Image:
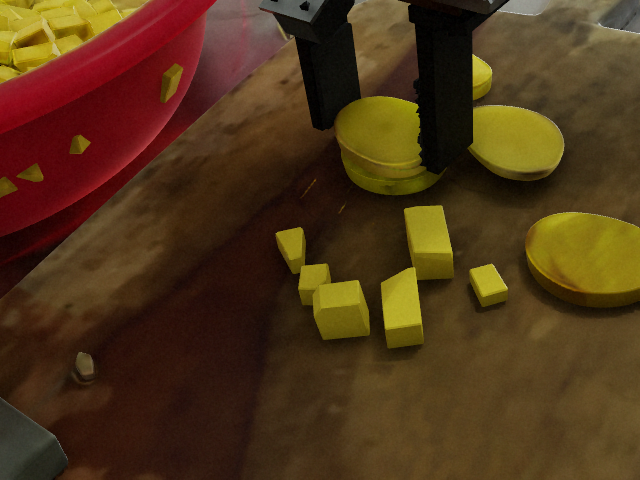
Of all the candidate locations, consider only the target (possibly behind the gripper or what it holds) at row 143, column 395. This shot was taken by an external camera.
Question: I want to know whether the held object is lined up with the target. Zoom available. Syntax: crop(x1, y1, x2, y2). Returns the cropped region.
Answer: crop(280, 10, 520, 250)
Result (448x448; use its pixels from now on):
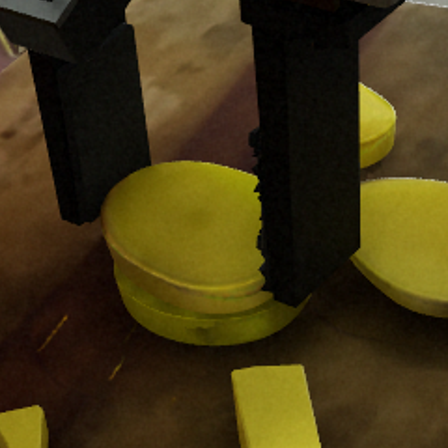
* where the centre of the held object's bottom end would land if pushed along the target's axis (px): (203, 259)
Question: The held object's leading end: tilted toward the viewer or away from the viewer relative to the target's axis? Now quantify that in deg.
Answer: 4° away
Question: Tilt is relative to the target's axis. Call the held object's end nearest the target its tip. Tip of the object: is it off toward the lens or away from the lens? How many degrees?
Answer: Away from the lens, 4°
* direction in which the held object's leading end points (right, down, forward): [0.19, 0.68, 0.71]
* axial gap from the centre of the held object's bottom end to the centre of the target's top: 3.1 mm
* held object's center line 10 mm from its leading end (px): (196, 220)
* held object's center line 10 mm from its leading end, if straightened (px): (198, 219)
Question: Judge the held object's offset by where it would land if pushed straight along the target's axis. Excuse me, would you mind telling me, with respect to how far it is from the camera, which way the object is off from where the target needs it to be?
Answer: Too near the camera
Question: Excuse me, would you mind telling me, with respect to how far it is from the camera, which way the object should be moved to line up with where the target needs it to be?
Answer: Farther from the camera
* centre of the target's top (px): (215, 249)
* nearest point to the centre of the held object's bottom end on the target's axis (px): (214, 239)
